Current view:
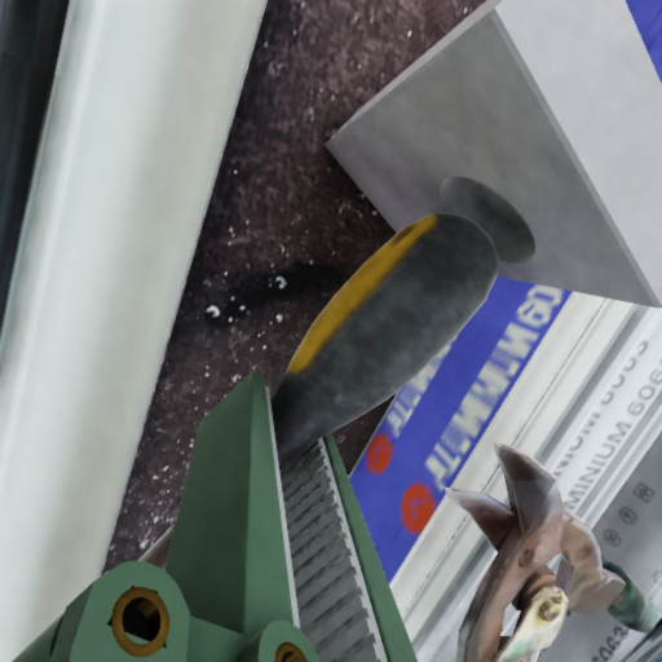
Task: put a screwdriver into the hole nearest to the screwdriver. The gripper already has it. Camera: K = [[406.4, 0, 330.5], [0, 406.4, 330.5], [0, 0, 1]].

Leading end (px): (476, 230)
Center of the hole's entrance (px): (484, 222)
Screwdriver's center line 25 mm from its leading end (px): (413, 295)
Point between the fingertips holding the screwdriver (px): (267, 432)
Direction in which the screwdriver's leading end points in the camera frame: [0.69, -0.72, -0.05]
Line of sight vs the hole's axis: 66 degrees
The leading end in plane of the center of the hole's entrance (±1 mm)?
Yes
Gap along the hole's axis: 0.7 mm
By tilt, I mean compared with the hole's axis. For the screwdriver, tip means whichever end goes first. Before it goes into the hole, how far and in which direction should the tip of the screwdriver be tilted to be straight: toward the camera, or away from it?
3° away from the camera
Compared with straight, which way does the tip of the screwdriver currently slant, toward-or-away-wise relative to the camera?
Toward the camera
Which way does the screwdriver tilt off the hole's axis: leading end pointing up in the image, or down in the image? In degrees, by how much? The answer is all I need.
1 degree up
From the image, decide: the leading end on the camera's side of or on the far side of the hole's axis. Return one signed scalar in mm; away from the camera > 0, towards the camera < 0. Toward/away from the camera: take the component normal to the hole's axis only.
+5.4
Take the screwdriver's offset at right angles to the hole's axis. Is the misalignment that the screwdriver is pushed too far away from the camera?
Yes
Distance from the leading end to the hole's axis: 5.4 mm
